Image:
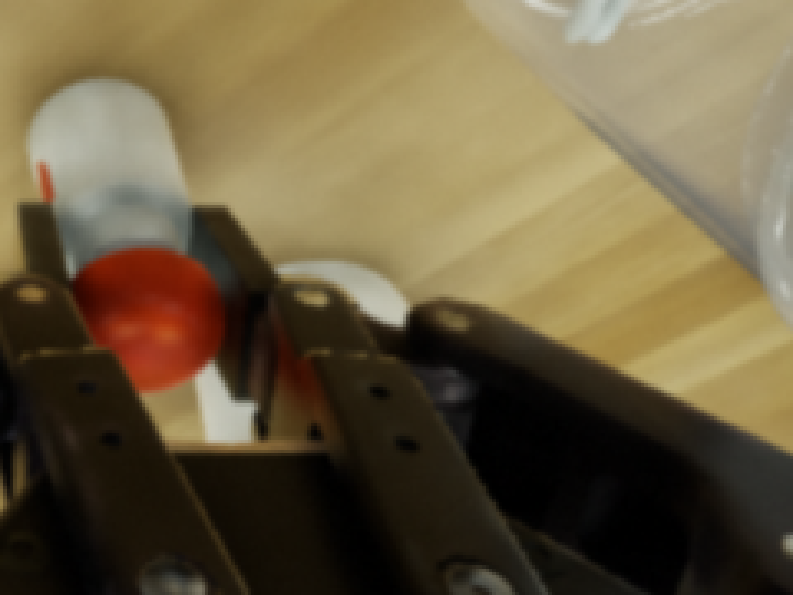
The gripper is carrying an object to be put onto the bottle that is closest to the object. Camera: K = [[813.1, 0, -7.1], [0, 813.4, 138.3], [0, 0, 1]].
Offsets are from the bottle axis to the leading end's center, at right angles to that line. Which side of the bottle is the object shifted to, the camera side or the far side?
The camera side, 3.2 mm.
